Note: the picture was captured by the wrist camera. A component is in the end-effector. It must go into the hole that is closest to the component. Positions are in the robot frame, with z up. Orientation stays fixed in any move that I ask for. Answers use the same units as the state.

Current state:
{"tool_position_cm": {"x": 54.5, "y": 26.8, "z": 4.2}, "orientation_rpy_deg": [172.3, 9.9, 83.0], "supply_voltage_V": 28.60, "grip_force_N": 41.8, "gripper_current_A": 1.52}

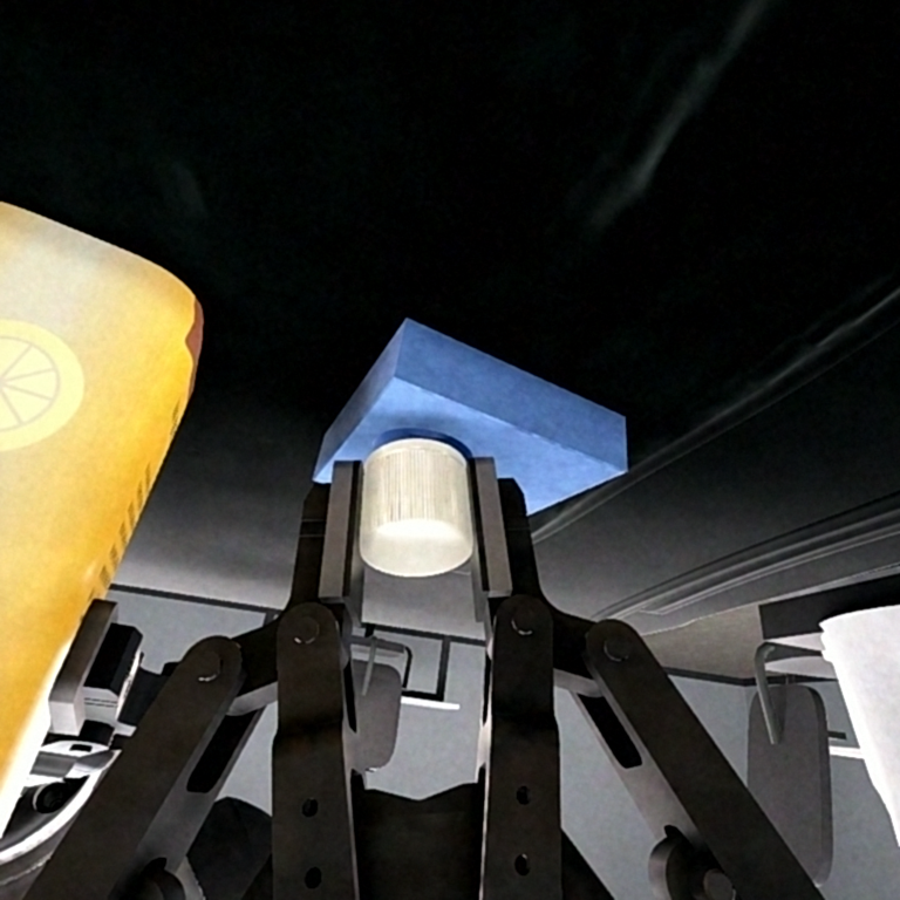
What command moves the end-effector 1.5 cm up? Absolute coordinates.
{"x": 54.5, "y": 26.8, "z": 5.7}
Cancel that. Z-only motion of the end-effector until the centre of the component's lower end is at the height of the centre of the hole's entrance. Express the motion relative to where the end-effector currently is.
{"x": 0.0, "y": 0.0, "z": -1.3}
